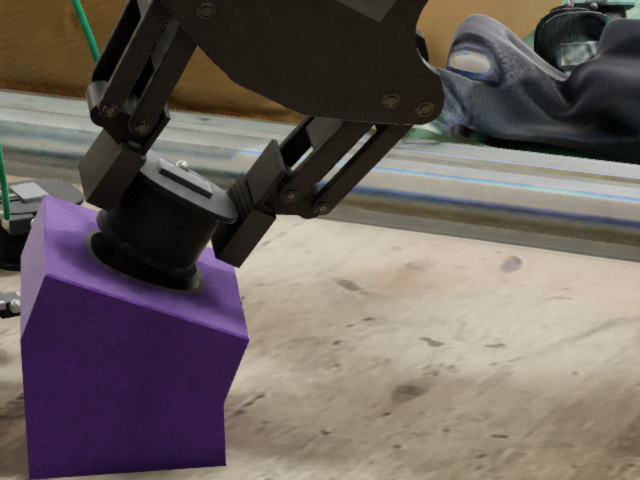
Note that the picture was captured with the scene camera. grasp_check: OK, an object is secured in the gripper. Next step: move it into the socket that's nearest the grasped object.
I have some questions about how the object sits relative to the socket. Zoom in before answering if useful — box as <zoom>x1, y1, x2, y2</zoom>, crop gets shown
<zoom>30, 30, 360, 360</zoom>
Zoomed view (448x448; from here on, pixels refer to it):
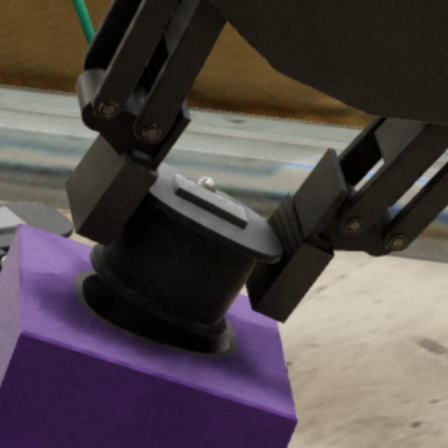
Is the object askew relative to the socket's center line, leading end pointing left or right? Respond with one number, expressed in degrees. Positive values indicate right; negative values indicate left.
-9
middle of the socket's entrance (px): (156, 313)
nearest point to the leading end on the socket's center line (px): (165, 289)
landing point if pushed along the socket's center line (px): (146, 317)
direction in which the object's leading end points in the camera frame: [-0.50, 0.84, 0.22]
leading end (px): (156, 293)
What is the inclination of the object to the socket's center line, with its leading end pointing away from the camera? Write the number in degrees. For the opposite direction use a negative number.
-4
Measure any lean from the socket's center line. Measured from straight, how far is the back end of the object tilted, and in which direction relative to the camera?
4°, away from the camera
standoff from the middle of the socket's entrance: 5.5 mm
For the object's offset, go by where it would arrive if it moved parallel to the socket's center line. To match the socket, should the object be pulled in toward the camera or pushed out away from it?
Pushed out
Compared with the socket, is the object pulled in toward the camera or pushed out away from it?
Pulled in
